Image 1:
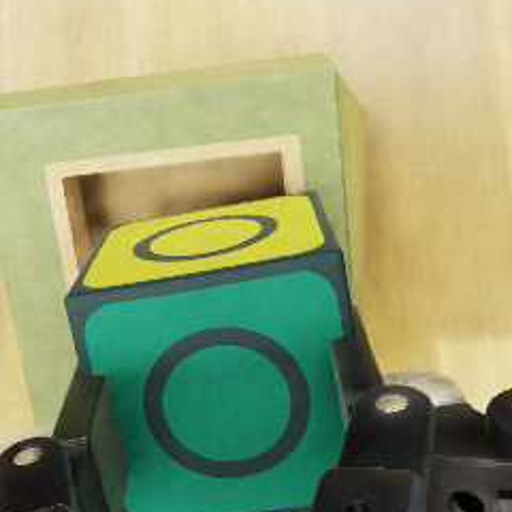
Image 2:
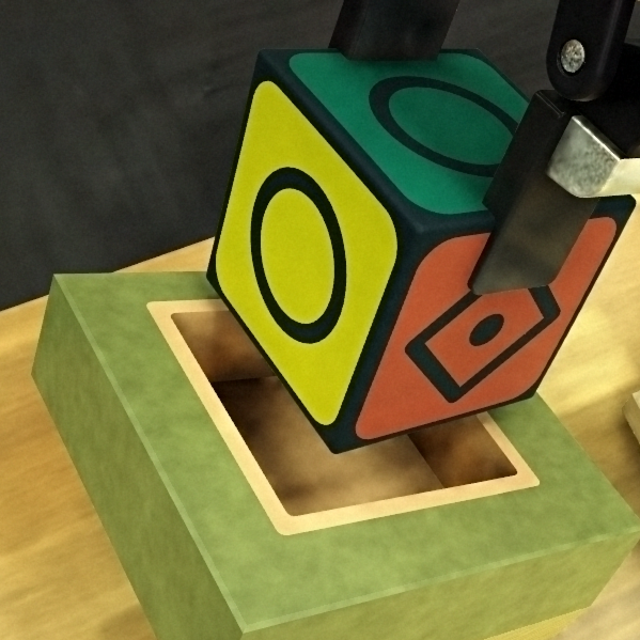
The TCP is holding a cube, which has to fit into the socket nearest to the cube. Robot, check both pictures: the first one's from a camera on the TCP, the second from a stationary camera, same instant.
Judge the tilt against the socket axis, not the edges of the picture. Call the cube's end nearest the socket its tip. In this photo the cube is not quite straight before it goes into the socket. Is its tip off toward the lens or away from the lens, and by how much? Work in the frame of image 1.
Away from the lens, 5°
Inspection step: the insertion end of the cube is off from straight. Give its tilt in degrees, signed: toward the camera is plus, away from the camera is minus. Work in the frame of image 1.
-5°
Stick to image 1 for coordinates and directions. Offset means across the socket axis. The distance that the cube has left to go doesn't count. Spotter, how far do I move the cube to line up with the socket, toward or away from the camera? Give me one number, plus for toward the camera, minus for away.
+8 mm
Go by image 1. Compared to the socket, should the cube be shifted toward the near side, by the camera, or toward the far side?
Toward the near side, 8 mm.
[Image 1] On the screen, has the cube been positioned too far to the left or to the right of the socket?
It has been positioned too far to the right.
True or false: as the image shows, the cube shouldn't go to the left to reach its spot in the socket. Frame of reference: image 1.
False
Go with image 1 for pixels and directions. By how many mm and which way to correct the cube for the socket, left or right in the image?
11 mm left
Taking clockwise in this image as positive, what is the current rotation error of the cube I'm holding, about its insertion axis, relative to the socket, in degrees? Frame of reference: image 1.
-4°
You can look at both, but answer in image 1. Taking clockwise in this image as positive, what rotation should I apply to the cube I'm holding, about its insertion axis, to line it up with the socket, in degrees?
+4°
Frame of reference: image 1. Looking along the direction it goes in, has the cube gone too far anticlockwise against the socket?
Yes
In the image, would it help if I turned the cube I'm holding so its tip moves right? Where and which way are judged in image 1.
No
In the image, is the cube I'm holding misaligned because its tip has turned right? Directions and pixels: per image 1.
Yes
